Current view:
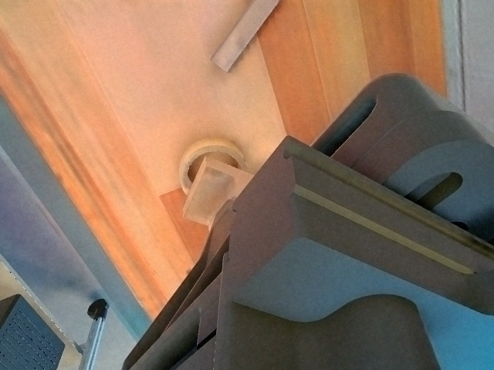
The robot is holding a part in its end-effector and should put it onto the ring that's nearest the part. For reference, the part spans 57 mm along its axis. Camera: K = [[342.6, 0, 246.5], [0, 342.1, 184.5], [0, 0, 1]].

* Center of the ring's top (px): (214, 177)
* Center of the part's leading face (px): (219, 189)
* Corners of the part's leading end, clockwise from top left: (205, 155), (256, 175), (232, 221), (182, 204)
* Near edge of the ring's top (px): (207, 145)
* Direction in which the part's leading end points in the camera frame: [-0.15, -0.40, 0.90]
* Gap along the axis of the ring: 23.3 mm
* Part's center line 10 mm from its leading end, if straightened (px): (221, 198)
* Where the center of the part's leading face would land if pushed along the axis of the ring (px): (215, 173)
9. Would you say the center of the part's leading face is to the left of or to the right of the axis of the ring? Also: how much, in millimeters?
Right, 1.0 mm
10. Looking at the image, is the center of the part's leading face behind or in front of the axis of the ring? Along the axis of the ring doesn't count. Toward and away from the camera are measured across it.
In front
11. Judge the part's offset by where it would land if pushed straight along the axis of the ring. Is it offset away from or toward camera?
Toward
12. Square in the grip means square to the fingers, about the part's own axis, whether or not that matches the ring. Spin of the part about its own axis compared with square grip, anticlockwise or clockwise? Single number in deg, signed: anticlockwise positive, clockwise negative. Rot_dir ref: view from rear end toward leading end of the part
3
